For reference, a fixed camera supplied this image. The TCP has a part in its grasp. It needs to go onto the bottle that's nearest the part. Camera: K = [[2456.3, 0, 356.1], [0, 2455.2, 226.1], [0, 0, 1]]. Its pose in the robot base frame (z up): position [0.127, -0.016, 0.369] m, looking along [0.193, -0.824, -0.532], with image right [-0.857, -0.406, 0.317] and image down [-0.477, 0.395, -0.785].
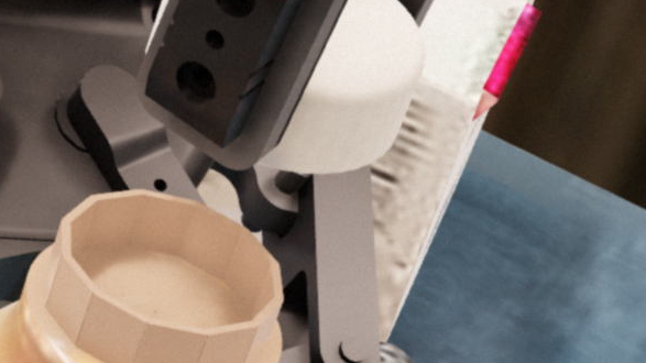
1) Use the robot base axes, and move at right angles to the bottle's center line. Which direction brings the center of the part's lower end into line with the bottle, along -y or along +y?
+y
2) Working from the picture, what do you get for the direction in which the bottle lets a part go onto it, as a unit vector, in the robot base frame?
[0.00, 0.00, -1.00]
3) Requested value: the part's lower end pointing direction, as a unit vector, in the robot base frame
[0.01, -0.05, -1.00]
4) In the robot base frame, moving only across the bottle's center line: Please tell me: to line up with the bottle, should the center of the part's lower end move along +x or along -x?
-x
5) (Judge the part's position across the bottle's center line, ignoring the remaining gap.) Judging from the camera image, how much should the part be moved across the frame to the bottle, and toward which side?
5.4 mm toward the left
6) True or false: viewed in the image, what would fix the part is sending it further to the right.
False
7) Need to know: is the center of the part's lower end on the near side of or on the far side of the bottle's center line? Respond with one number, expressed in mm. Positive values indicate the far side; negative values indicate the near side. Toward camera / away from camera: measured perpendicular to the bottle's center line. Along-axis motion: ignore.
23.5
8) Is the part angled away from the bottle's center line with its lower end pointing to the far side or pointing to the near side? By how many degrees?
3° to the far side
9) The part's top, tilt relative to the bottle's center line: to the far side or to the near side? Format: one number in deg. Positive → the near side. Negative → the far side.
3
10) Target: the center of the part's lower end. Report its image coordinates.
x=271, y=92
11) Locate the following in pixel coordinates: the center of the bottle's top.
x=173, y=259
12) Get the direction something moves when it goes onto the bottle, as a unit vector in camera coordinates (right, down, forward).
[-0.32, 0.78, 0.53]
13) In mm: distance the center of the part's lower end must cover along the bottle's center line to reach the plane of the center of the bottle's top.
19.7 mm
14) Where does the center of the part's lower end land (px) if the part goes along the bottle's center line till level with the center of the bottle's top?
x=234, y=192
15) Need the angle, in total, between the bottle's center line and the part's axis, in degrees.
3
